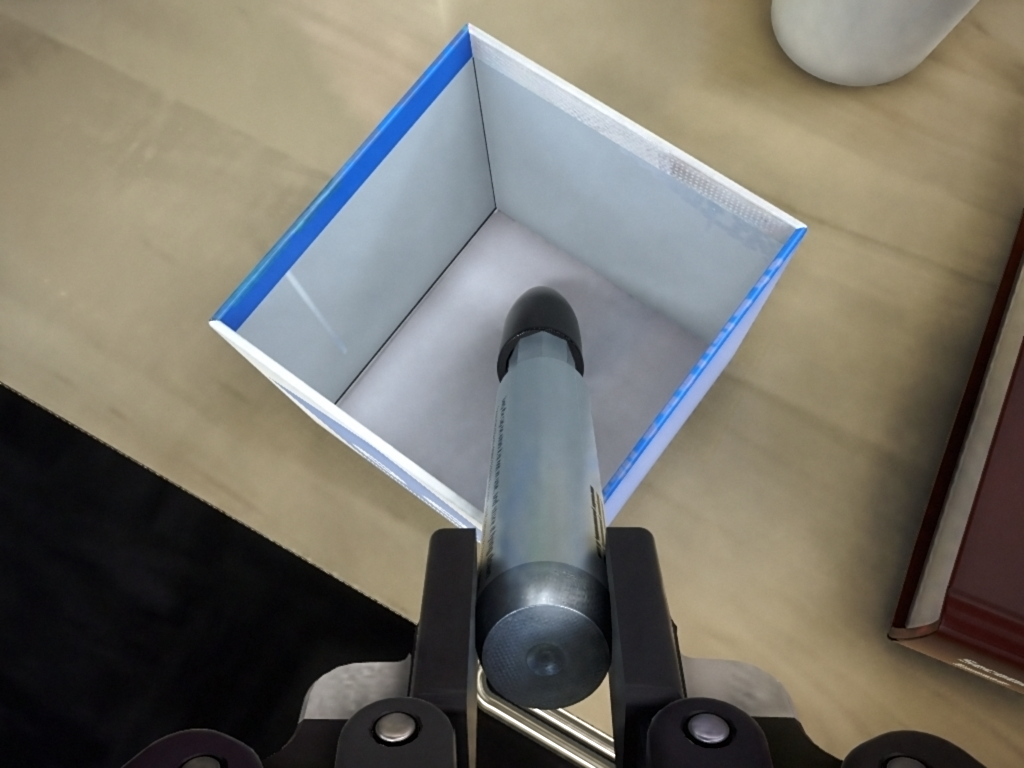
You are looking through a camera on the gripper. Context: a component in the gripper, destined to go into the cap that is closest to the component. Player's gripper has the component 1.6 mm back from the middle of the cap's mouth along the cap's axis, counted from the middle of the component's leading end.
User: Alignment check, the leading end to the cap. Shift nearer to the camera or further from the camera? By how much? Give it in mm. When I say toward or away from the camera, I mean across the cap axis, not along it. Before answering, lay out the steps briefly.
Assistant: Leading end at [542, 361], cap at [540, 369]
Gap along the axis ≈ 1.6 mm
Pushed straight in, it lands at [542, 359]
Its miss has a component of 10.1 px nearer to the camera
Scale that way ≈ 3.69 px/mm
Offset = 10.1 / 3.69 = 2.7 mm
So: Further, 2.7 mm
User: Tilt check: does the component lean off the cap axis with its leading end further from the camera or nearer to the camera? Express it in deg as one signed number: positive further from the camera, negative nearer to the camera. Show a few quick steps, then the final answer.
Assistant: Leading end at [542, 361]
50 mm back along its center line: [541, 447]
If it were straight, that would be at [539, 451]
The difference has a component of 4.0 px nearer to the camera
At about 4.45 px/mm, that's 4.0 / 4.45 = 0.9 mm
Its back end leans asin(0.9 / 50) = 1° that way, so its leading end points further from the camera
So: 1
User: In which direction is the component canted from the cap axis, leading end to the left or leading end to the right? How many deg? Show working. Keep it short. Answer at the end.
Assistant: Leading end at [542, 361]
50 mm back along its center line: [541, 447]
If it were straight, that would be at [539, 451]
The difference has a component of 2.0 px to the right
At about 4.96 px/mm, that's 2.0 / 4.96 = 0.4 mm
Its back end leans asin(0.4 / 50) = 0° that way
So: 0°
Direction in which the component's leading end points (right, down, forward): [0.03, -0.37, 0.93]
